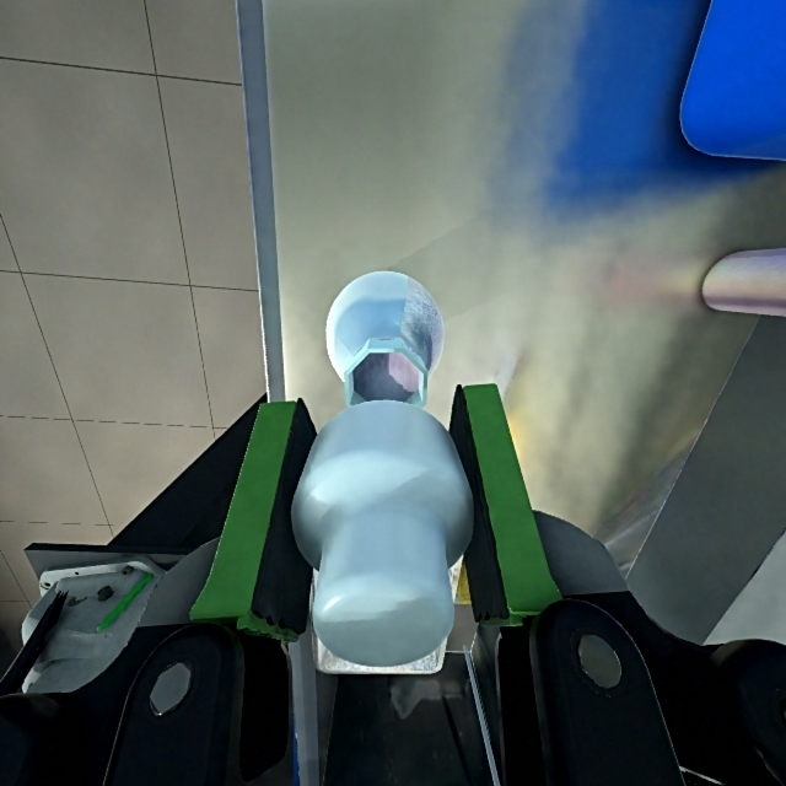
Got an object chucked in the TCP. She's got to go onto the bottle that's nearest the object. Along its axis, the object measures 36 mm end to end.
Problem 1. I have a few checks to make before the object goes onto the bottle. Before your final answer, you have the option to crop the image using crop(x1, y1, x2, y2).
crop(220, 270, 610, 660)
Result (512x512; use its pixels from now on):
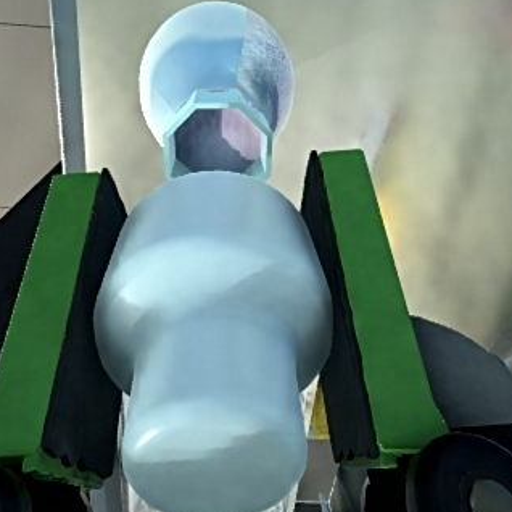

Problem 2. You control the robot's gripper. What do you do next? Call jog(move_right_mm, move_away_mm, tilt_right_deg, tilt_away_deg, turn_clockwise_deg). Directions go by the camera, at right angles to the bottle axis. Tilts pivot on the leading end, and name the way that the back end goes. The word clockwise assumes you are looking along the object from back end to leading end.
jog(0.6, -7.5, 0, -1, 0)

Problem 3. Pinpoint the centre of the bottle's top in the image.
(217, 156)

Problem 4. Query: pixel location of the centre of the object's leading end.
(215, 253)

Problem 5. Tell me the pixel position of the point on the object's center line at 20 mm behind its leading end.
(215, 342)

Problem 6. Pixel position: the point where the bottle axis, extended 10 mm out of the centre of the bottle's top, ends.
(218, 172)

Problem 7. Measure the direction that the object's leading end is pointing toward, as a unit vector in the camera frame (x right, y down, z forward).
[-0.03, -0.38, 0.92]

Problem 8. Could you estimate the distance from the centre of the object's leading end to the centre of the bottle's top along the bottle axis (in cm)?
3.09 cm

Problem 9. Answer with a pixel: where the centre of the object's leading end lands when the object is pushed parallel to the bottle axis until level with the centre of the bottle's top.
(215, 184)

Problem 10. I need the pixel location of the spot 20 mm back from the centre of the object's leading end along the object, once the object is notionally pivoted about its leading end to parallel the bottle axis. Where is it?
(215, 339)
